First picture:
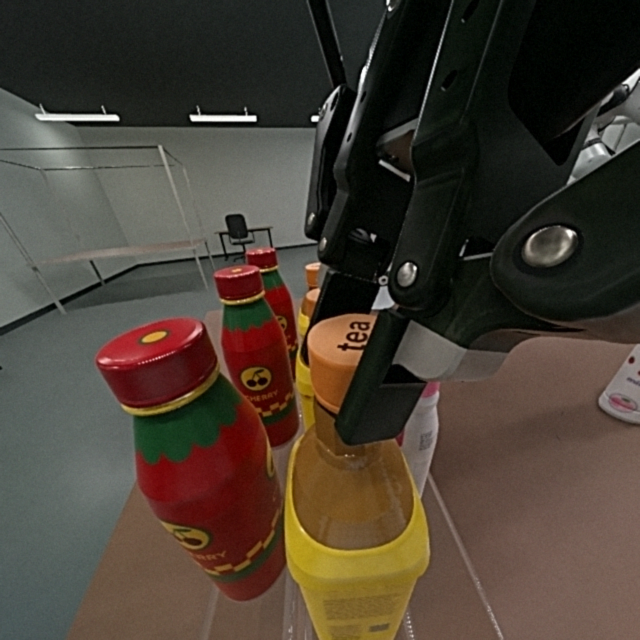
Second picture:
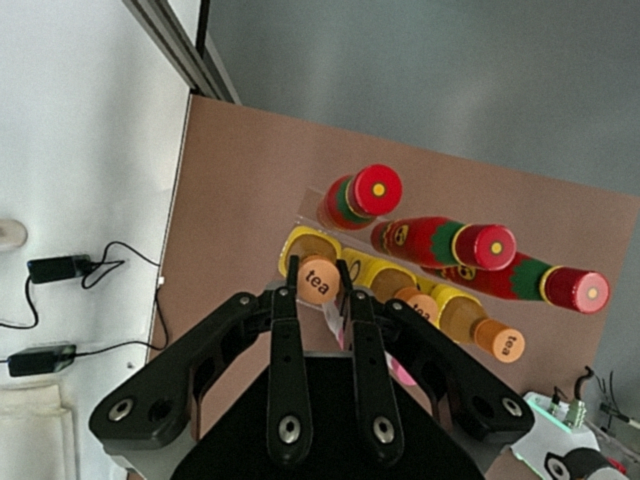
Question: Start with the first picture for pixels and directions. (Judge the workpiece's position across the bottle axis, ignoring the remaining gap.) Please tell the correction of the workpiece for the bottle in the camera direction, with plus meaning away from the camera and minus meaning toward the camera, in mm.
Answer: -3 mm
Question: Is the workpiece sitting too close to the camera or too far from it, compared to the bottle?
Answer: Too far
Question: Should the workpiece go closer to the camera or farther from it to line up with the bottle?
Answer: Closer
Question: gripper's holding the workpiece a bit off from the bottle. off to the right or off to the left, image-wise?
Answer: to the right
